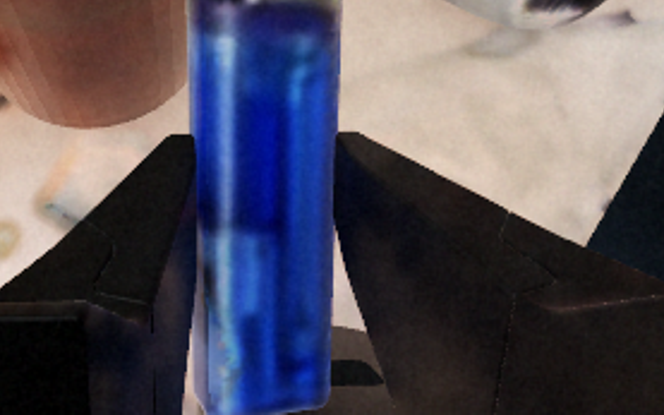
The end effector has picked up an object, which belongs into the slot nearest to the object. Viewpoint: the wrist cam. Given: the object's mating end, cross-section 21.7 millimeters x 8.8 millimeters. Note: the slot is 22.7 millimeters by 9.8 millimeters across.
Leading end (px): [260, 403]
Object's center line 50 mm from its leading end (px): [262, 108]
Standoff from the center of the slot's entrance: 0.2 cm
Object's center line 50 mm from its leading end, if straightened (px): [259, 99]
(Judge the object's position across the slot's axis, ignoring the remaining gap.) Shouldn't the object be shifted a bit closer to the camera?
No
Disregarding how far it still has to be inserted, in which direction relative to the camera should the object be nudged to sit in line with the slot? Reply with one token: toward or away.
away
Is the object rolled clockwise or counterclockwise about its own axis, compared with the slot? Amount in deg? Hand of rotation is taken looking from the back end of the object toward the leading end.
Counterclockwise, 11 degrees
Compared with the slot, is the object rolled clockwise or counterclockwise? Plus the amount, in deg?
Counterclockwise, 11 degrees
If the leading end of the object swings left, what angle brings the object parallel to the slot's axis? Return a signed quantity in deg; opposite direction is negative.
-1
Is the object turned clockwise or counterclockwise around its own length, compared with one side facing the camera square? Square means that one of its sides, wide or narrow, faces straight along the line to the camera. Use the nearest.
Counterclockwise
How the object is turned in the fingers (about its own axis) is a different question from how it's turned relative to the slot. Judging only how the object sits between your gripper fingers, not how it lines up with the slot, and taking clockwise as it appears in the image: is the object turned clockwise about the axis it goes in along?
No
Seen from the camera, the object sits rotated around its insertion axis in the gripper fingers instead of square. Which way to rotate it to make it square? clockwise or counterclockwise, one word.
clockwise
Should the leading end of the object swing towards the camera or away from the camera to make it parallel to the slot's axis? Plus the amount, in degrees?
Towards, 9 degrees
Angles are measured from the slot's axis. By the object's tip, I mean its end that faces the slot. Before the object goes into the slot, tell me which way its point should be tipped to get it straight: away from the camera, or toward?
Toward
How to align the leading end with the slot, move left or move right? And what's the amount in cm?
Right, 1.0 cm
